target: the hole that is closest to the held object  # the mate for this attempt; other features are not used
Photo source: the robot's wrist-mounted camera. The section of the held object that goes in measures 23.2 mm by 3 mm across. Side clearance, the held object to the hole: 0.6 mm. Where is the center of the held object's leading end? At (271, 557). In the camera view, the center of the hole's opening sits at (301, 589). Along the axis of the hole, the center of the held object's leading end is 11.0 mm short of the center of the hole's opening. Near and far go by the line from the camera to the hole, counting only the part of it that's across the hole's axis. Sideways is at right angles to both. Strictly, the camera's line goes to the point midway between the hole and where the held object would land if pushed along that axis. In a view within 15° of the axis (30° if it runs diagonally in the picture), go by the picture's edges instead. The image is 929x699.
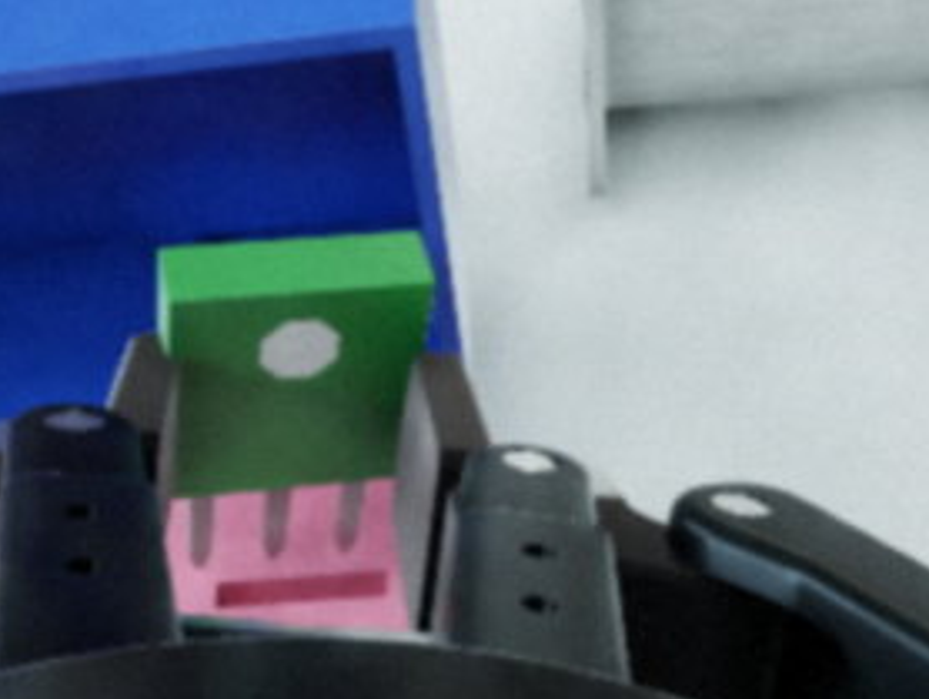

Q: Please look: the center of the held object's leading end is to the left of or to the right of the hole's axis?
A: left

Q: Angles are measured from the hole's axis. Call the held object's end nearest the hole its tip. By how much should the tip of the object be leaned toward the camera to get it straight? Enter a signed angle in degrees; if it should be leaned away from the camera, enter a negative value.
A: -5°

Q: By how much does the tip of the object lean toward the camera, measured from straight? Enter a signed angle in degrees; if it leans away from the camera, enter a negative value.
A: 5°

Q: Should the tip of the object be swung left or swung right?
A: It should be swung right.

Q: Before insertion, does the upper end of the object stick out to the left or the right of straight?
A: right

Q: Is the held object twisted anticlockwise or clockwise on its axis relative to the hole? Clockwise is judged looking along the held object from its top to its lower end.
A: anticlockwise

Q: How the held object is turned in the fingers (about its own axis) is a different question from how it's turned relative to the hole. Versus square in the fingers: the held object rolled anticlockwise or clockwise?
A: anticlockwise

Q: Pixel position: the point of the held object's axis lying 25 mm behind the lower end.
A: (282, 436)

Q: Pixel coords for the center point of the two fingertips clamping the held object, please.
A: (290, 418)

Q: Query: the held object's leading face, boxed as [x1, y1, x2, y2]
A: [191, 544, 350, 572]

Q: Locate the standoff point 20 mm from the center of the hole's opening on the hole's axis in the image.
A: (273, 526)

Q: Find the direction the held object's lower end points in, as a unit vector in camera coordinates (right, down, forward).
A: [-0.09, 0.68, 0.72]

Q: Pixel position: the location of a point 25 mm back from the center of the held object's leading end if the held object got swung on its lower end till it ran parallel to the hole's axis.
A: (232, 470)

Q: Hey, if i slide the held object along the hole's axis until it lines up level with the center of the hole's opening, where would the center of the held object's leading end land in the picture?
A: (286, 591)

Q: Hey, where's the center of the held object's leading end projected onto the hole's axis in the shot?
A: (286, 556)
